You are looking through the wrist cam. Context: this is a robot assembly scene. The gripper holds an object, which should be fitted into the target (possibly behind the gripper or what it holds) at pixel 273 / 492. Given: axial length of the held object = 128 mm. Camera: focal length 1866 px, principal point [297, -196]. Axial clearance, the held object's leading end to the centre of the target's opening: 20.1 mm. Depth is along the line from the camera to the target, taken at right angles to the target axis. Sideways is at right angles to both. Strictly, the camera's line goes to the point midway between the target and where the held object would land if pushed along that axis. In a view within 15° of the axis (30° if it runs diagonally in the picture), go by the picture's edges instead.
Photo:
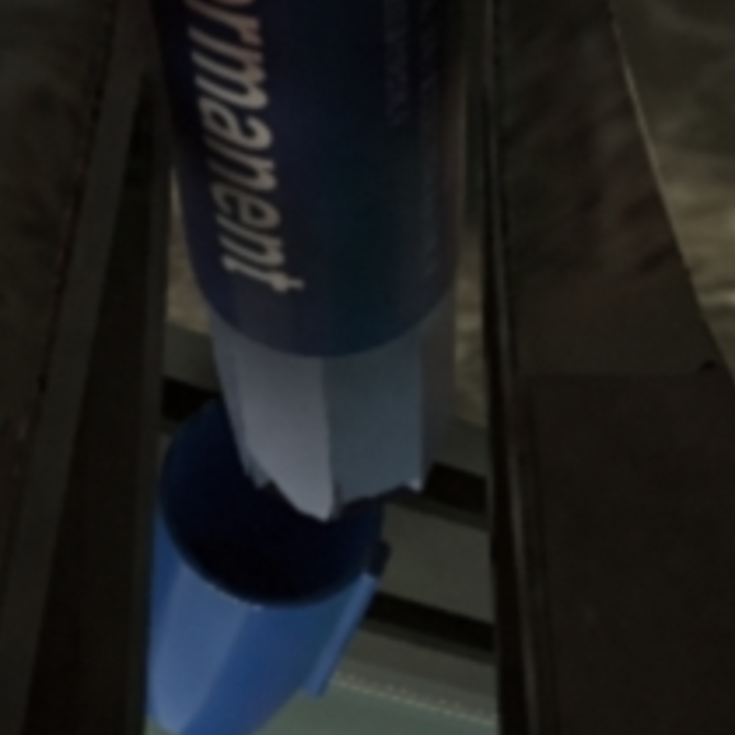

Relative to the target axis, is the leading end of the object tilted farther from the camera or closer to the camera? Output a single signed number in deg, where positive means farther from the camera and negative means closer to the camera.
7.9
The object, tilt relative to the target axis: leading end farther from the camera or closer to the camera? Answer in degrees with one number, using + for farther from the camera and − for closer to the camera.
7.9
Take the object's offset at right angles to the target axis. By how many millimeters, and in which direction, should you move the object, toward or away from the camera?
2.1 mm away from the camera
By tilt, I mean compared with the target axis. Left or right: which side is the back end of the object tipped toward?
Left
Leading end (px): [339, 412]
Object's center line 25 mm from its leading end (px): [328, 251]
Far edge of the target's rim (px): [309, 404]
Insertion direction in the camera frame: [-0.20, 0.72, 0.67]
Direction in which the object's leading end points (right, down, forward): [0.05, 0.70, 0.72]
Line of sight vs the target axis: 28.8 deg
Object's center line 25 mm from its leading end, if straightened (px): [412, 239]
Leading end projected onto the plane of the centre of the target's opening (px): [292, 525]
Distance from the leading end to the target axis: 3.4 mm
